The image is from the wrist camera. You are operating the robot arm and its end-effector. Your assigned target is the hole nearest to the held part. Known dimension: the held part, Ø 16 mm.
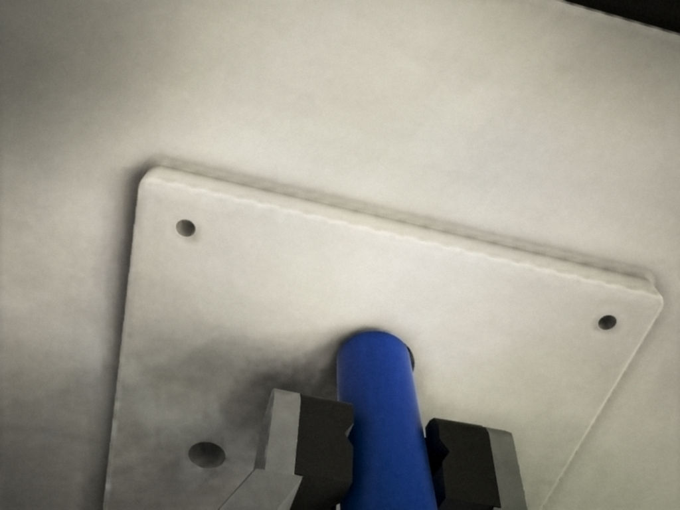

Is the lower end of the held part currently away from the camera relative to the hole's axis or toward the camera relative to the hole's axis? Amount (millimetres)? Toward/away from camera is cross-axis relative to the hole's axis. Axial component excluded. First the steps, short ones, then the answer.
Leading end at (373, 359), hole at (375, 365)
Gap along the axis ≈ 1.6 mm
Pushed straight in, it lands at (372, 354)
Its miss has a component of 10.6 px toward the camera
Scale that way ≈ 3.55 px/mm
Offset = 10.6 / 3.55 = 3.0 mm
=> 3.0 mm toward

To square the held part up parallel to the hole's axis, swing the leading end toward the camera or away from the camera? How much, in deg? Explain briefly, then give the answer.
If it were straight, the held part would be seen about 39° from end-on
It's seen about 39° from end-on
Its tail end leans 39 - 39 = 0°
=> 0°

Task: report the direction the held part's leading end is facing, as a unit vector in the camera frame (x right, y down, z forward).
[-0.02, -0.49, 0.87]

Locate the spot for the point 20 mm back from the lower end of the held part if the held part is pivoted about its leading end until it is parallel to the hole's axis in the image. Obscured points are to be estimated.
(376, 425)

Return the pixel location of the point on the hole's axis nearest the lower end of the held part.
(375, 370)

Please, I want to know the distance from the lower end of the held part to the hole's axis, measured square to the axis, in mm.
3.0
